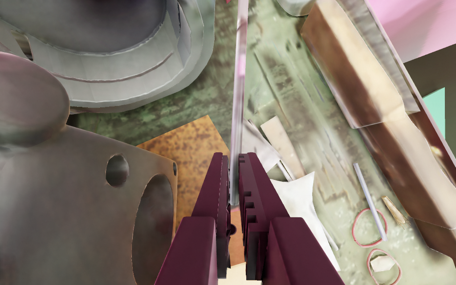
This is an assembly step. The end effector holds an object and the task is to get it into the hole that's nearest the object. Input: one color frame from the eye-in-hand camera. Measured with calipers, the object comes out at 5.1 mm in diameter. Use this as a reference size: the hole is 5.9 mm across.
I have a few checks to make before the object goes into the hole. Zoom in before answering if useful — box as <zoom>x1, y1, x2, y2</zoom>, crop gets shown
<zoom>180, 140, 310, 270</zoom>
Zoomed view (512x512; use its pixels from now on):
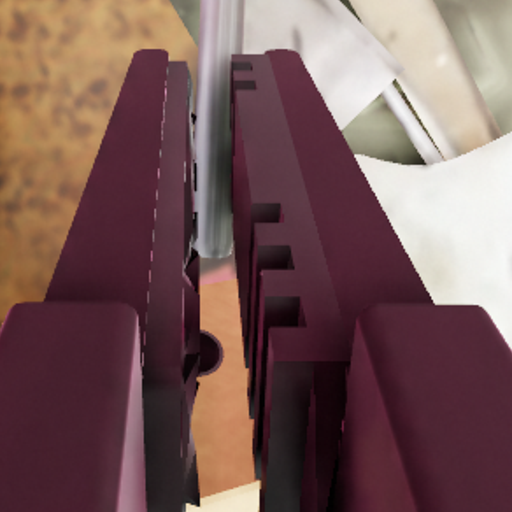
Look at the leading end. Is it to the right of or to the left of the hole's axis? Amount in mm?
Right, 0.5 mm
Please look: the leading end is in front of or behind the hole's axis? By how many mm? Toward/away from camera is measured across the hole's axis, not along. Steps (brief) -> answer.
Leading end at (210,251), hole at (196,351)
Gap along the axis ≈ 18.1 mm
Pushed straight in, it lands at (197,375)
Its miss has a component of 23.2 px toward the viewer
Scale that way ≈ 7.15 px/mm
Offset = 23.2 / 7.15 = 3.2 mm
Answer: In front, 3.2 mm
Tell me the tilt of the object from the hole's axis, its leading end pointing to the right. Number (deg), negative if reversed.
3
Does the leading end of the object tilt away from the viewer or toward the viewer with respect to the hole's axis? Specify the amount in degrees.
Toward, 23°
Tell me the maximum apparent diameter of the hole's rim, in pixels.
48 px
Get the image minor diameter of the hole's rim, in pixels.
40 px
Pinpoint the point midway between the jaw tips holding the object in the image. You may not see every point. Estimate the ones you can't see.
(215,116)
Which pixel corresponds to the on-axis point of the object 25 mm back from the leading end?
(221,25)
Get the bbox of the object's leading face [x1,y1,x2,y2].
[187, 244, 233, 259]
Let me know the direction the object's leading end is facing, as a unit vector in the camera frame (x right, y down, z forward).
[-0.05, 0.99, -0.09]
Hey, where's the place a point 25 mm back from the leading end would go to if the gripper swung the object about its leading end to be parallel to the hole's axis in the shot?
(232,40)
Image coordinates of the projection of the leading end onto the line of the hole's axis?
(208,231)
